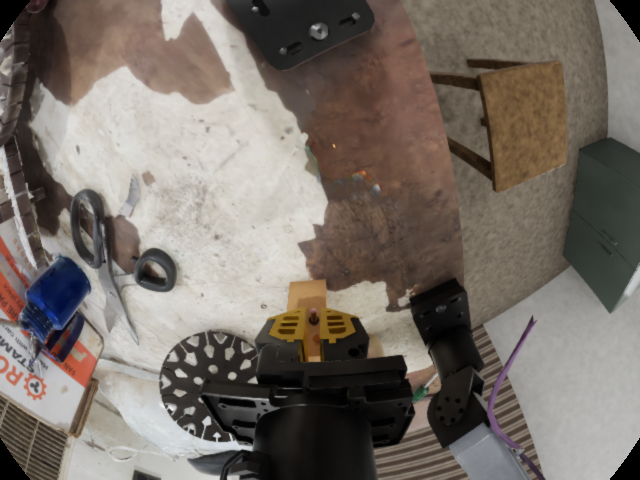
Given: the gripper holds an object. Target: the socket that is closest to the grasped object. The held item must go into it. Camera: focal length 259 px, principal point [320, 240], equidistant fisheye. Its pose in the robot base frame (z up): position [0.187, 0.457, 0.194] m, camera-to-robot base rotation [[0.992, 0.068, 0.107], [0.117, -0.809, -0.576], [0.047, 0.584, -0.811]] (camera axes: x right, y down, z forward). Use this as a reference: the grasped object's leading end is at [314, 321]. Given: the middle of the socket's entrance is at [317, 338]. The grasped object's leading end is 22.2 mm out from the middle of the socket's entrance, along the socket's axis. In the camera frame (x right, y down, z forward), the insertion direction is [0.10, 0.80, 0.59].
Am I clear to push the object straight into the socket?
Not yet. Tilt the object's rear end 2° left and 11° farther from the camera, pivoting on its leading end. Move the object 2.7 mm closer to the camera. Then slide it straight in.
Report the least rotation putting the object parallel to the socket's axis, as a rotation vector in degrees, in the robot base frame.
[-10, -2, 4]
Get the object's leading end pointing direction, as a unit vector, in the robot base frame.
[0.15, -0.97, -0.18]
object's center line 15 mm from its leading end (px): [313, 312]
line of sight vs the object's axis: 26°
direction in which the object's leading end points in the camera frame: [0.02, 0.69, 0.72]
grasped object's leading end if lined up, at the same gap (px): [314, 324]
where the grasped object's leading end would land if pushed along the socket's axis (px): [317, 336]
